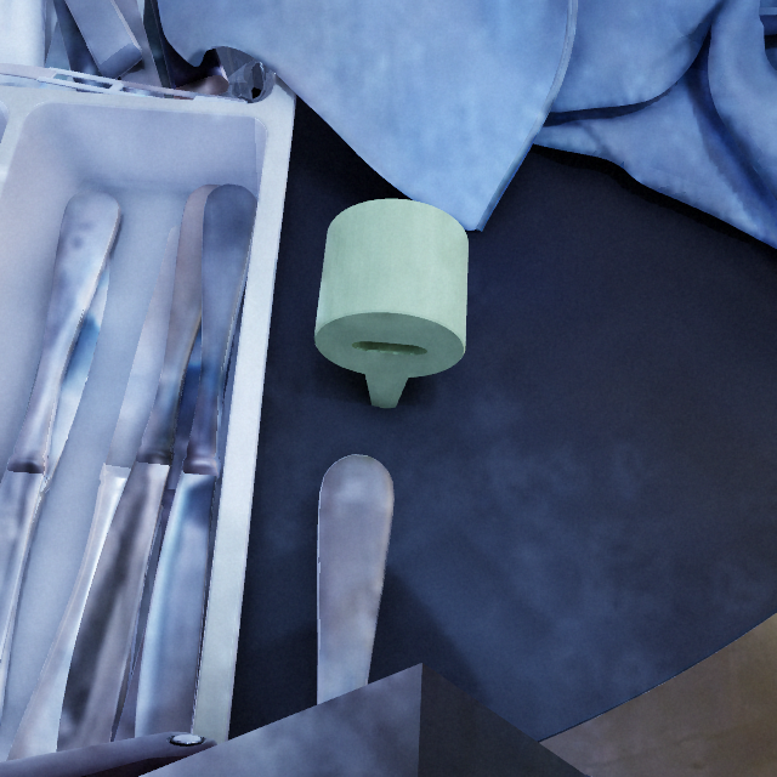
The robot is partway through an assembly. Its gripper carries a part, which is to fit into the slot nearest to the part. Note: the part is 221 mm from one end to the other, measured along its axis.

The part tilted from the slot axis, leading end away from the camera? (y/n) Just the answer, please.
yes
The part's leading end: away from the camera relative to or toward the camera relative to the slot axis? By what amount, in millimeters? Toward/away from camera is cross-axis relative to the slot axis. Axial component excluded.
away, 5 mm
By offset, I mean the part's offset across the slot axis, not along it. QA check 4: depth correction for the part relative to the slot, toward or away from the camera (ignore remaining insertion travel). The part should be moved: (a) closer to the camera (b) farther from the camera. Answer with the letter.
a
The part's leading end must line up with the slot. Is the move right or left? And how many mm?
right, 6 mm
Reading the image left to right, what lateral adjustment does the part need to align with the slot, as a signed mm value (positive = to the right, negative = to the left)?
+6 mm
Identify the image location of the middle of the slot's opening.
(389, 348)
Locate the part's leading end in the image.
(360, 455)
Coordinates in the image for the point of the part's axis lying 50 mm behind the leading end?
(345, 635)
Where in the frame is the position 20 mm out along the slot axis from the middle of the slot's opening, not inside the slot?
(384, 409)
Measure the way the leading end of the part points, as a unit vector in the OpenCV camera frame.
[0.05, -0.88, 0.47]
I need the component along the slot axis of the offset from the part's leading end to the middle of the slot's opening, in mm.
33 mm
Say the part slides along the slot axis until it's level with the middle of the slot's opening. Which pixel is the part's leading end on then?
(369, 354)
